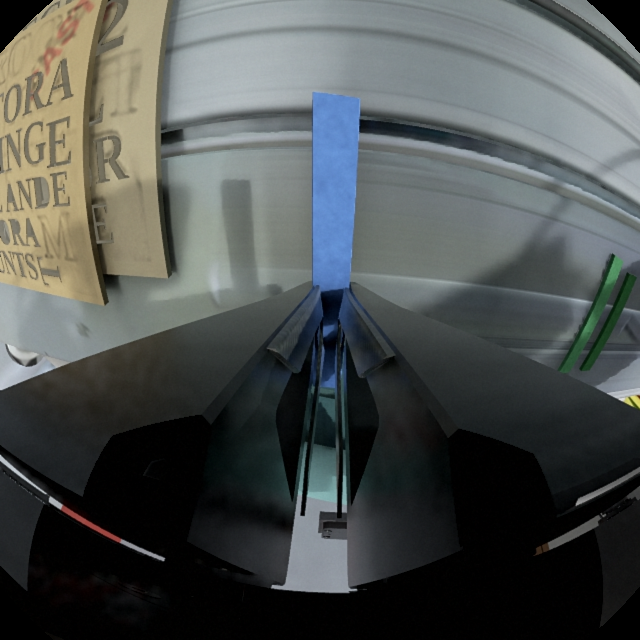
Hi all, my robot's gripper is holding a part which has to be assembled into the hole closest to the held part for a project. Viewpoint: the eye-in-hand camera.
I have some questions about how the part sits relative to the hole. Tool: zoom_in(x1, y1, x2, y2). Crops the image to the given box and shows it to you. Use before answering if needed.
zoom_in(270, 310, 380, 420)
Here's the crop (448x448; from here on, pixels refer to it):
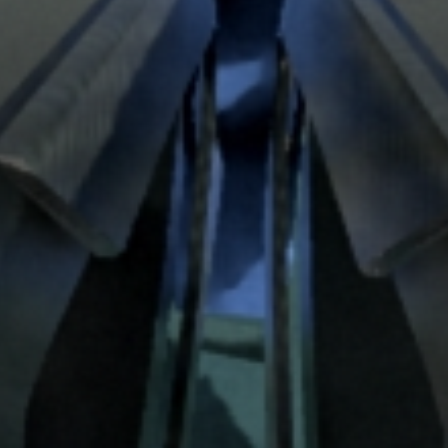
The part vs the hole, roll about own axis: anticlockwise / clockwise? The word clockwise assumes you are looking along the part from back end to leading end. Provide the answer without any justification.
anticlockwise
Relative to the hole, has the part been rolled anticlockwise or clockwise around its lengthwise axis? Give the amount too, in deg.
10.5 degrees anticlockwise
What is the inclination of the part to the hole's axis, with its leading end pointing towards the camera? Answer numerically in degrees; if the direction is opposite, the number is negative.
-0.9
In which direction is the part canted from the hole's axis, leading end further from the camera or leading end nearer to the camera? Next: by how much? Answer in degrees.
0.9 degrees further
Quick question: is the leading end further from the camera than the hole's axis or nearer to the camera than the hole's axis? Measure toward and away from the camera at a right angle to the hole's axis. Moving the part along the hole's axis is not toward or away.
further
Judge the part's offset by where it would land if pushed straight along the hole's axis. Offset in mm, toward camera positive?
-2.3 mm
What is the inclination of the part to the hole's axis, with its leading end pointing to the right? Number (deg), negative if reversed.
0.6
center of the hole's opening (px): (223, 338)
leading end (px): (230, 303)
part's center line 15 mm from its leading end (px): (238, 173)
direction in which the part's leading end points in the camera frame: [-0.02, 0.82, 0.57]
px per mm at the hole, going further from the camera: 8.7
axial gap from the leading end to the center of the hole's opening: 2.0 mm
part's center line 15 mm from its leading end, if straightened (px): (240, 171)
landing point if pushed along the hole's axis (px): (229, 319)
